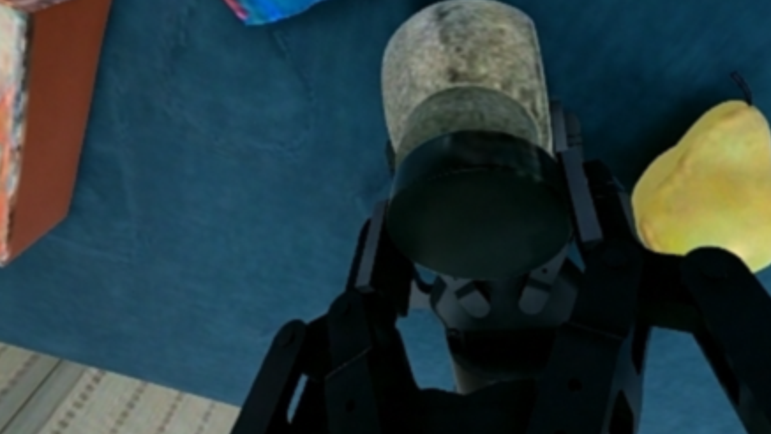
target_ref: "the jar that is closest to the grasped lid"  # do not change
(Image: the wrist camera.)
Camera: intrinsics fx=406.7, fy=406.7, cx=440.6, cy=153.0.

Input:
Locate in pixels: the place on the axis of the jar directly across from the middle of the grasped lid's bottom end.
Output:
(467, 185)
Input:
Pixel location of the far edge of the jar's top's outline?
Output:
(466, 225)
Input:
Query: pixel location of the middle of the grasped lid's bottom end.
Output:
(477, 192)
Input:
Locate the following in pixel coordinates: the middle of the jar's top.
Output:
(467, 172)
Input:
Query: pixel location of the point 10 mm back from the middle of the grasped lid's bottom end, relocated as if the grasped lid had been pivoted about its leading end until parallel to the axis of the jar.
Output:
(477, 212)
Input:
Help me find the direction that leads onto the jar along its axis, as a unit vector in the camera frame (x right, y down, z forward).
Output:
[0.09, -0.59, 0.80]
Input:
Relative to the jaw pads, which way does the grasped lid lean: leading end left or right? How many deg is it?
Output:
0°
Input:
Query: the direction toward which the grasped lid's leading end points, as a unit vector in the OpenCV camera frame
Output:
[0.07, -0.68, 0.73]
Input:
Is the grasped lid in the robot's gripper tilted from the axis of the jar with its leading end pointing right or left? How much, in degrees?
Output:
left, 1°
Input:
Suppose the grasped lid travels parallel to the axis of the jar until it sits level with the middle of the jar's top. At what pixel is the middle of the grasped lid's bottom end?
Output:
(477, 179)
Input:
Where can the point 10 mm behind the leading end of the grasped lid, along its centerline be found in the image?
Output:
(477, 214)
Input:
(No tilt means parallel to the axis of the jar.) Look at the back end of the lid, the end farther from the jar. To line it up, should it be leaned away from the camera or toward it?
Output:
Toward it
